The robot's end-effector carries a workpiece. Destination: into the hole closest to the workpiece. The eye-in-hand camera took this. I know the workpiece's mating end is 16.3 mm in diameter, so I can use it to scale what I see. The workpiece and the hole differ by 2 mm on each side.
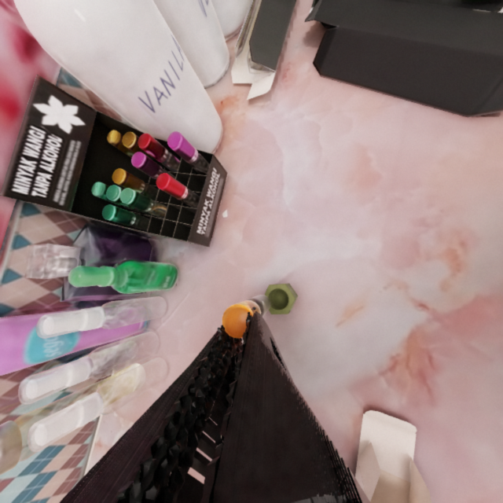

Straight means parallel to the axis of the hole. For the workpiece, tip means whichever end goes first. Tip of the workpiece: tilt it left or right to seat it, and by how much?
Right by 7°
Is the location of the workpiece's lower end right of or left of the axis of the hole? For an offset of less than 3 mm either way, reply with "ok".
left
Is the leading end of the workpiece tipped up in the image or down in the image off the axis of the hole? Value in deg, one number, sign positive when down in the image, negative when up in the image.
1
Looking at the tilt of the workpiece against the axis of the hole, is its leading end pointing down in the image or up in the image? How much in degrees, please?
1° down
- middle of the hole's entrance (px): [278, 299]
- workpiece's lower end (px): [262, 303]
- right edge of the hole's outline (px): [288, 299]
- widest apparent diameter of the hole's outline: 22 px
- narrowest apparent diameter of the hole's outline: 20 px
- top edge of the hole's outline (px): [278, 288]
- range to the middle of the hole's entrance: 19.7 cm
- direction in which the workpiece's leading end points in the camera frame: [0.20, 0.16, 0.97]
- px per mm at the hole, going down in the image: 1.1
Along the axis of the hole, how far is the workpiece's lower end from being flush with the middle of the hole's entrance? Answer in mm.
Hard to tell when looking along the axis: probably 7 to 28 mm. A side view would help.
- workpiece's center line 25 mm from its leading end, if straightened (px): [254, 307]
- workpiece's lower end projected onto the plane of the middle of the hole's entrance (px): [265, 301]
